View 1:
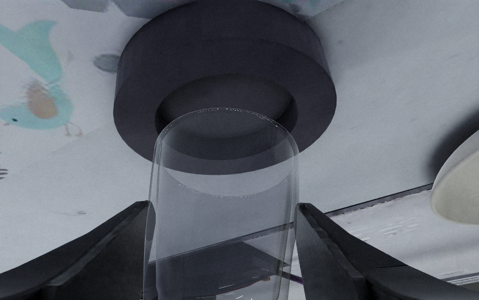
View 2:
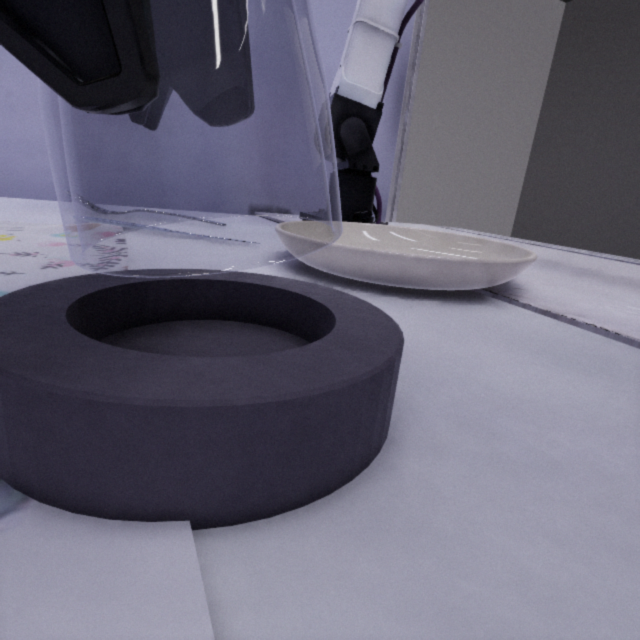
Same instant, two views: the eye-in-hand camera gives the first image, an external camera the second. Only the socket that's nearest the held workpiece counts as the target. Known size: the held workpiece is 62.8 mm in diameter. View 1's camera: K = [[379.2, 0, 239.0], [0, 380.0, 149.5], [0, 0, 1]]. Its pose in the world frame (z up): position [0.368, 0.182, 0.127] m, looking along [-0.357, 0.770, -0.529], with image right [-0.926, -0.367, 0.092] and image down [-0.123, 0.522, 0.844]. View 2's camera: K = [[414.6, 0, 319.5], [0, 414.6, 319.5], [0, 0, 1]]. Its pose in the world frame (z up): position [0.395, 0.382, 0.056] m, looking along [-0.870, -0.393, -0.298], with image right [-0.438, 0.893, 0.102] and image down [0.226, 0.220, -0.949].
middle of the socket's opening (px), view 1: (227,123)
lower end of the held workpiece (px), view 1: (227,158)
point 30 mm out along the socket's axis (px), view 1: (232,181)
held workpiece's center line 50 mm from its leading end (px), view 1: (219,269)
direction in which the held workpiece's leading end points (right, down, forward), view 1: [0.03, -0.76, 0.64]
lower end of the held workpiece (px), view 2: (215,238)
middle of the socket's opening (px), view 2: (211,307)
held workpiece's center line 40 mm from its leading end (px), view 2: (186,47)
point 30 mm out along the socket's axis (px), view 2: (214,188)
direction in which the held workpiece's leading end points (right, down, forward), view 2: [0.05, 0.91, 0.40]
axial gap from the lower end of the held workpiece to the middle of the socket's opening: 18.2 mm
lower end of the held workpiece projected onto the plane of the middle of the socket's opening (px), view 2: (213,309)
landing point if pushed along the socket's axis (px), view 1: (224,125)

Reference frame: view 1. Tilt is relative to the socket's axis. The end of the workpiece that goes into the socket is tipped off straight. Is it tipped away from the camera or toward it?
away

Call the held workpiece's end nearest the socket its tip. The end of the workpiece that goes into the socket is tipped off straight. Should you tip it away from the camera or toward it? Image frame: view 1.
toward

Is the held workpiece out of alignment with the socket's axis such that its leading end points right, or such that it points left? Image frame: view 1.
right

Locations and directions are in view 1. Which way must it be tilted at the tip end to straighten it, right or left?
left

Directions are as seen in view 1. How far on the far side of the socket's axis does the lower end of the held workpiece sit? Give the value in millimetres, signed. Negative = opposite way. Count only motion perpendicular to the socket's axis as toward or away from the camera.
0.9

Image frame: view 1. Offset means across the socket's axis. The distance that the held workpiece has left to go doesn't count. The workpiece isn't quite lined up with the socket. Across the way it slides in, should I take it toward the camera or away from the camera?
toward

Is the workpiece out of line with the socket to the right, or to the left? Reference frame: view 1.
left

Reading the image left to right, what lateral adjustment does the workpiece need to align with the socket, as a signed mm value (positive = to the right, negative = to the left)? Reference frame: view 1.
+1.6 mm

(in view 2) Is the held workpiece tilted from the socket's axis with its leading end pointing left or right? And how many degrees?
right, 10°

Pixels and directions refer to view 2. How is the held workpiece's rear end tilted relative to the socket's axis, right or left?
left
